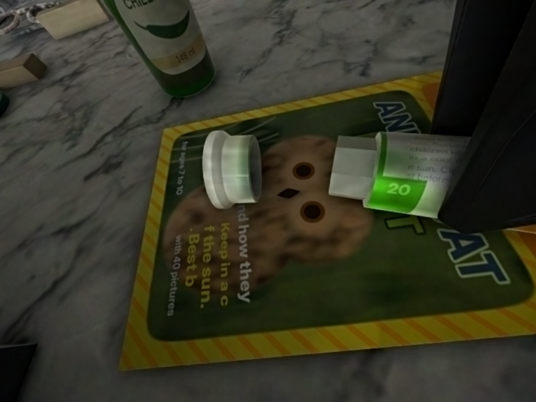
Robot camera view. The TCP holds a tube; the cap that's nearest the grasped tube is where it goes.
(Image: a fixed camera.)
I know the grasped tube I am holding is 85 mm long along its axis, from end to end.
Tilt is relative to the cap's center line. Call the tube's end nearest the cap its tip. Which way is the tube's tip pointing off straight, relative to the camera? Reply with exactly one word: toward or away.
away
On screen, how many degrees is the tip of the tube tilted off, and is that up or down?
9°, up
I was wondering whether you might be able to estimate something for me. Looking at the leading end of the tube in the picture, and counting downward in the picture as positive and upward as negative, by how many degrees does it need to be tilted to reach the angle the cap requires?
+9°
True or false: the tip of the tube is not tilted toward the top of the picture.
False
